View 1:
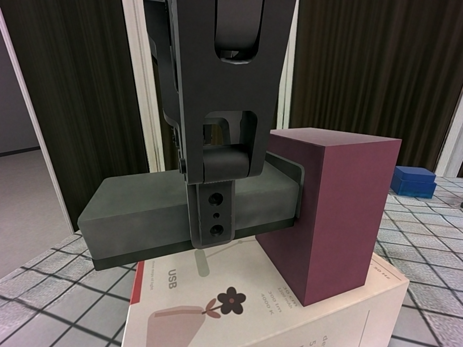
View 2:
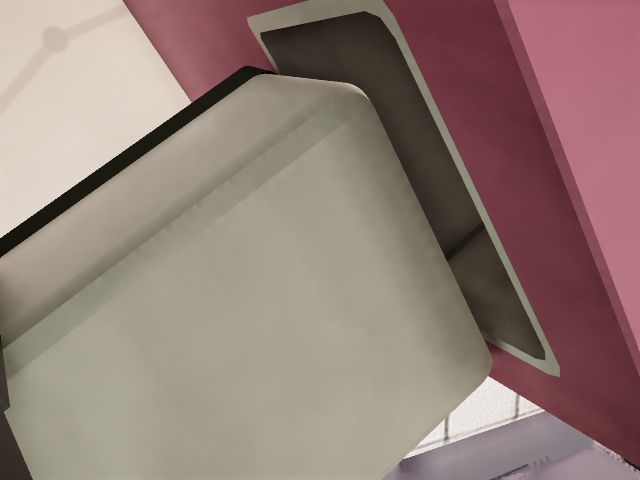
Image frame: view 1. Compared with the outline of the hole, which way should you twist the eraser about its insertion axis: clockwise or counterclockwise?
Twist it counterclockwise.
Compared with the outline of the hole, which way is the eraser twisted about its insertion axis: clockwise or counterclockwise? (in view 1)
It's twisted clockwise.
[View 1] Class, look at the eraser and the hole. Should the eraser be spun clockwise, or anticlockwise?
anticlockwise
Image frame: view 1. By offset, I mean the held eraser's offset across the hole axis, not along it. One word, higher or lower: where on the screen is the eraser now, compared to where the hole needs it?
lower
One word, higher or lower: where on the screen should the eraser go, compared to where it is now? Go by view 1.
higher
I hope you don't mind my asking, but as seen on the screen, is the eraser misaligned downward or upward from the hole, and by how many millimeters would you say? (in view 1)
Downward, 7.0 mm
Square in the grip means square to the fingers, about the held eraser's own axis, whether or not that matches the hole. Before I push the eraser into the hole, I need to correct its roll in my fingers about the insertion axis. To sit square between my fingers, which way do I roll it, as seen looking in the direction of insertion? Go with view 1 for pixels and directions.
Counterclockwise
